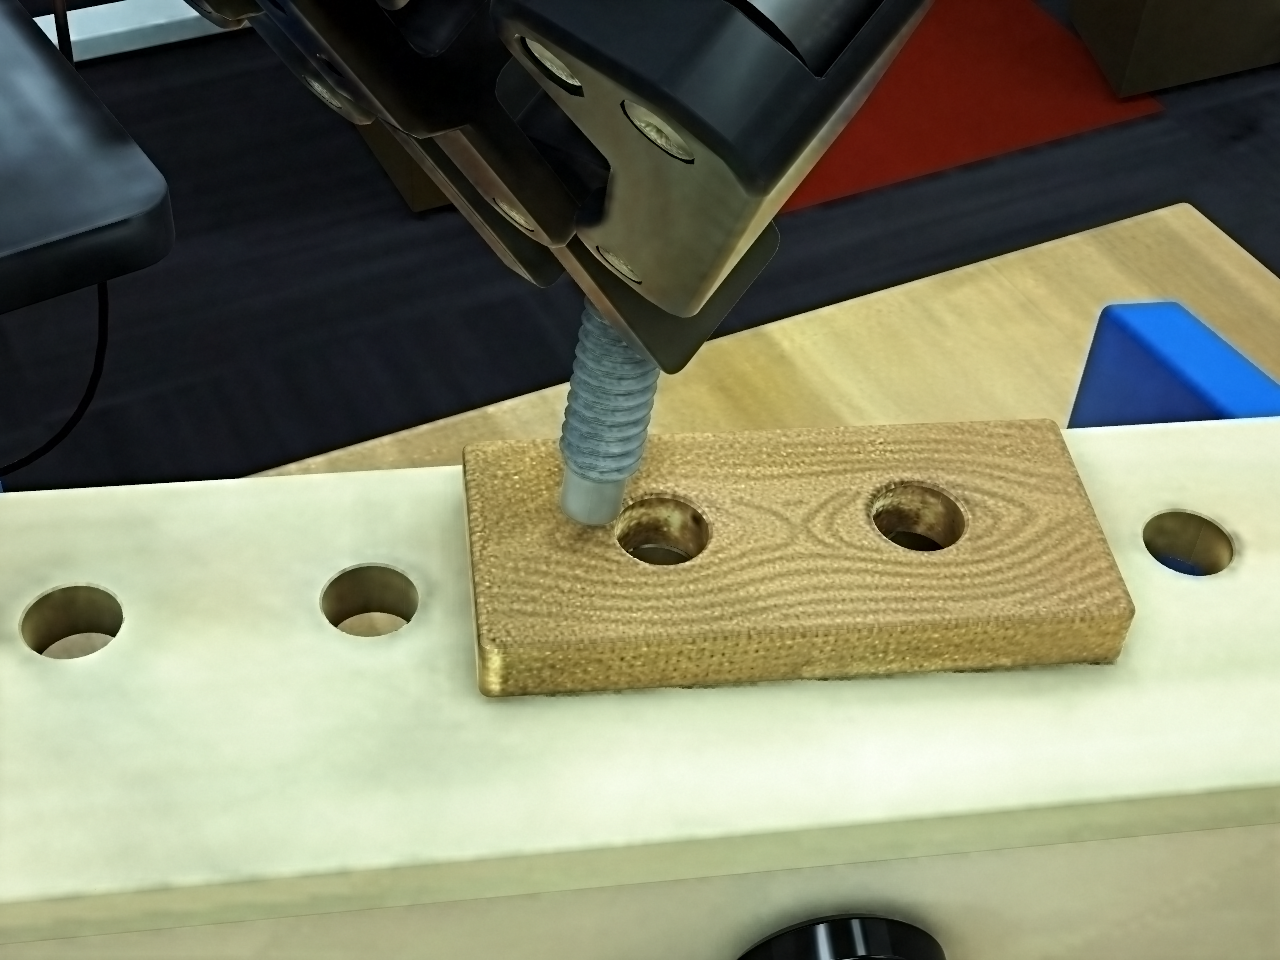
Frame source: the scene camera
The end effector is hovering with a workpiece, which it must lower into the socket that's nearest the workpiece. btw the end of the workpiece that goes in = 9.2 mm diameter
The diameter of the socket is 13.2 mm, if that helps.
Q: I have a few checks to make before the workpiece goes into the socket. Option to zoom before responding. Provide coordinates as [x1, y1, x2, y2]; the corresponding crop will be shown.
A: [370, 260, 810, 700]
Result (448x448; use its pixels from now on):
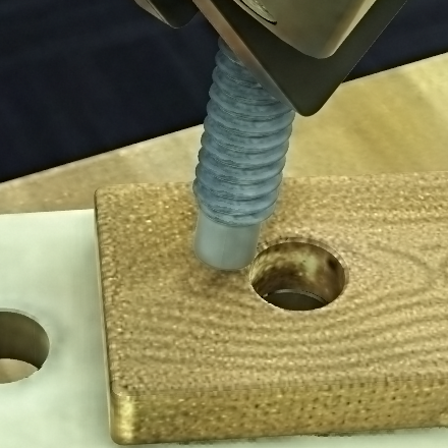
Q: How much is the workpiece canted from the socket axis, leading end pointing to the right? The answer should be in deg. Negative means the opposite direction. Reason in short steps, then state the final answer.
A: Leading end at x=223, y=253
20 mm back along its center line: x=247, y=127
If it were straight, that would be at x=229, y=140
The difference has a component of 16.5 px to the right
At about 7.9 px/mm, that's 16.5 / 7.9 = 2.1 mm
Its top leans asin(2.1 / 20) = 6° that way, so its leading end points to the left
=> -6
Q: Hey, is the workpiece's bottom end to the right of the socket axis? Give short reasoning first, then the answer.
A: Leading end at x=223, y=253, socket at x=297, y=273
Gap along the axis ≈ 4.7 mm
Pushed straight in, it lands at x=222, y=278
Its miss has a component of 74.7 px to the left
Scale that way ≈ 7.39 px/mm
Offset = 74.7 / 7.39 = 10.1 mm
=> no
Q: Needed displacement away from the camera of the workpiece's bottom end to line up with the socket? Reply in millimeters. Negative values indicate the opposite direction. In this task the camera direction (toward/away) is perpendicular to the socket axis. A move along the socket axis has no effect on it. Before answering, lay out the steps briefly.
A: Leading end at x=223, y=253, socket at x=297, y=273
Gap along the axis ≈ 4.7 mm
Pushed straight in, it lands at x=222, y=278
Its miss has a component of 10.6 px nearer to the camera
Scale that way ≈ 5.25 px/mm
Offset = 10.6 / 5.25 = 2.0 mm
=> +2.0
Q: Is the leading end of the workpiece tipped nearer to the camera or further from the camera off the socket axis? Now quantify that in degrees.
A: 9° nearer
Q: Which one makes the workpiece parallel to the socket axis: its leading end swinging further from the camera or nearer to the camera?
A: further
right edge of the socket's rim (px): x=345, y=276
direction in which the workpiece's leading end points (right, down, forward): [-0.17, 0.81, 0.57]
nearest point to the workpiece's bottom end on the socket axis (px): x=299, y=248
